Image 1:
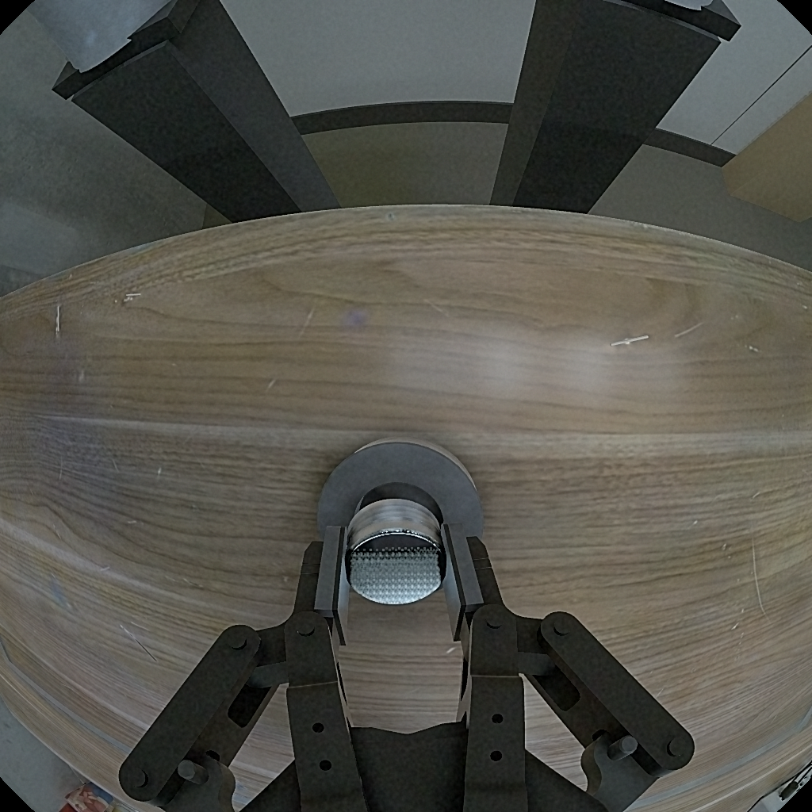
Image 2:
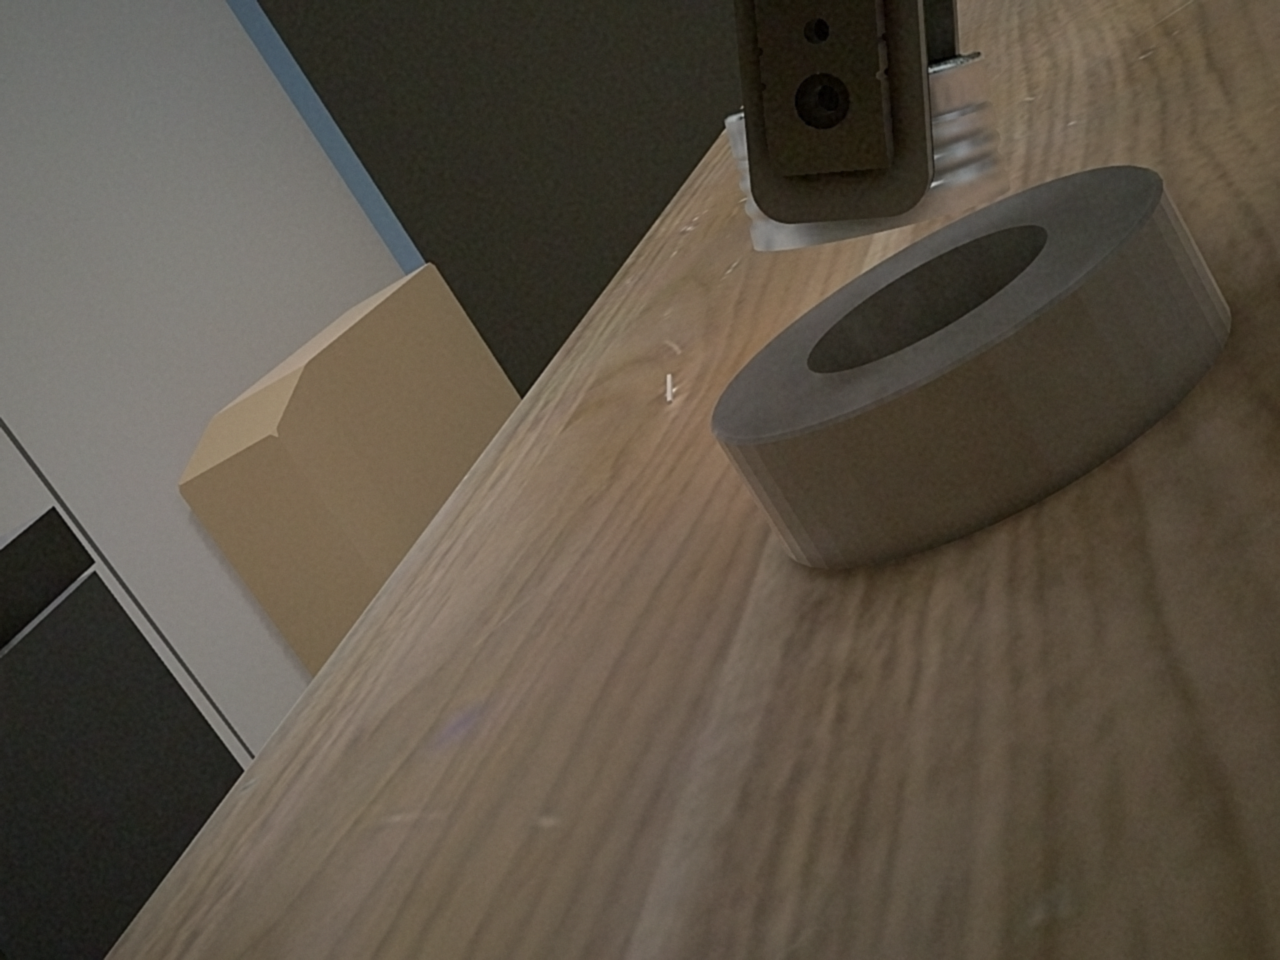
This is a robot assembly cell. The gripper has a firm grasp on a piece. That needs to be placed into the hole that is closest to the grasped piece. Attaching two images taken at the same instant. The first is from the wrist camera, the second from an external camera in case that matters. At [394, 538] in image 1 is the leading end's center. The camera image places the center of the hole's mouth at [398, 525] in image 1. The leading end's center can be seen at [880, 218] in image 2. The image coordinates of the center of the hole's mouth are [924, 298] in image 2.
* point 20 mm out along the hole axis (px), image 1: [392, 544]
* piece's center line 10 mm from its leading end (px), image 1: [395, 555]
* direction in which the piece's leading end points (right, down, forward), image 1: [-0.06, -0.31, 0.95]
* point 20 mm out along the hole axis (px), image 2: [853, 173]
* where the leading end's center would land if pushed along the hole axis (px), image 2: [926, 297]
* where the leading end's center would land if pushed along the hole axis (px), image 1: [397, 526]

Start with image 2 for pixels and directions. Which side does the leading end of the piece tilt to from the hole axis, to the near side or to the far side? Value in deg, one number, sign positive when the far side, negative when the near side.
-5.3

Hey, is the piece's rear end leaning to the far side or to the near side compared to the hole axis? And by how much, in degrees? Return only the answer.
far side, 5.3°

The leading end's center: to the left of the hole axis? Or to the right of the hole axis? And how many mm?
right, 0.2 mm

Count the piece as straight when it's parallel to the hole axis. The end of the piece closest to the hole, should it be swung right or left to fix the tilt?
It should be swung right.

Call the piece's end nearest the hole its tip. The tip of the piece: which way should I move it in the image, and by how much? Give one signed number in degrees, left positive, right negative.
-17.3°
